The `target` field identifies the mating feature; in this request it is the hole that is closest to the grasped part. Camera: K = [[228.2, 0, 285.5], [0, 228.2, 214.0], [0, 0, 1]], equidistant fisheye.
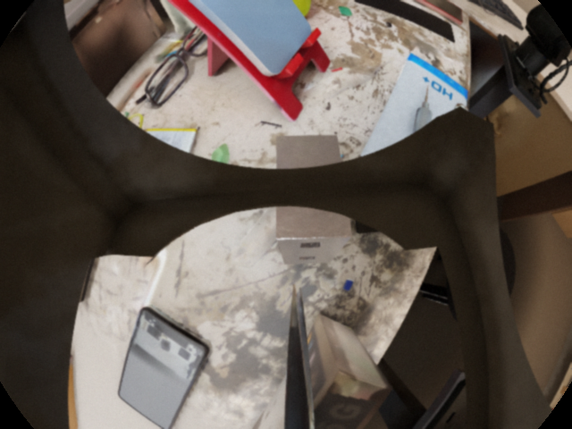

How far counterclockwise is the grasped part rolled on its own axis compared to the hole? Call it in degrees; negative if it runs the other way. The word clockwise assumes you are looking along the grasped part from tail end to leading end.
+22
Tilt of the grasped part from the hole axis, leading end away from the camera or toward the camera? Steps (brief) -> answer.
Leading end at x=297, y=285
50 mm back along its center line: x=299, y=399
If it were straight, that would be at x=299, y=394
The difference has a component of 6.3 px toward the camera
At about 0.9 px/mm, that's 6.3 / 0.9 = 7.0 mm
Its tail end leans asin(7.0 / 50) = 8° that way, so its leading end points away from the camera
Final answer: Away
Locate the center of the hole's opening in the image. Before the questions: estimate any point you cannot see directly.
x=310, y=245
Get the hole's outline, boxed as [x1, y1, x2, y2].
[300, 242, 322, 247]
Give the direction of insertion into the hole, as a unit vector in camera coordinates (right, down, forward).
[-0.02, -0.93, 0.37]
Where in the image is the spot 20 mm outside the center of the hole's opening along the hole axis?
x=312, y=290
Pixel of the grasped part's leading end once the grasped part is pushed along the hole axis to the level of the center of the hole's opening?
x=296, y=245
